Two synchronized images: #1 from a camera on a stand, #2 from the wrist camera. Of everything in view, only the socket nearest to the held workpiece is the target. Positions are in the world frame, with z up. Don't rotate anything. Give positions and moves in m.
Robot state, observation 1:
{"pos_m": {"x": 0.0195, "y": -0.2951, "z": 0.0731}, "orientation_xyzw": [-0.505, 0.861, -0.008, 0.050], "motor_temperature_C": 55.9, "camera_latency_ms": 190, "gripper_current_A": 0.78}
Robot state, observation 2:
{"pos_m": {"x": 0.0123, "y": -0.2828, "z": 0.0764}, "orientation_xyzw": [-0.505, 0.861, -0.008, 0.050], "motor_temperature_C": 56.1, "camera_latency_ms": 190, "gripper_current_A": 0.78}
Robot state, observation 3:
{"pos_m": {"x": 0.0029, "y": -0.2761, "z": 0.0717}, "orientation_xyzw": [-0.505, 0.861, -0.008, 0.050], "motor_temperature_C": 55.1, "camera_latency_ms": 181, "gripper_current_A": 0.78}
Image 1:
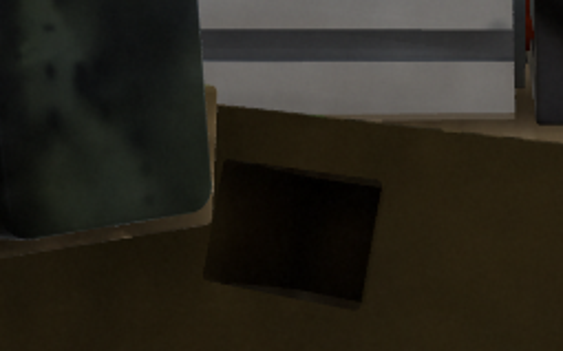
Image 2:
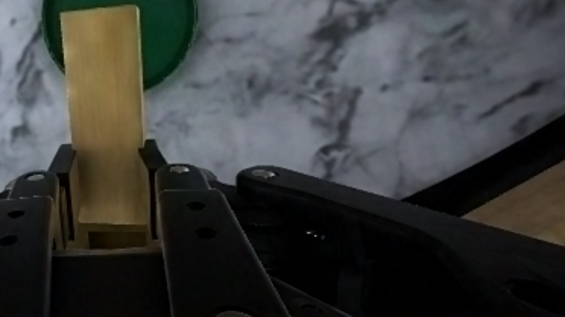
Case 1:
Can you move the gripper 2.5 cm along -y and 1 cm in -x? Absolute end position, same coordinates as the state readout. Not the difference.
{"x": -0.0071, "y": -0.3011, "z": 0.0717}
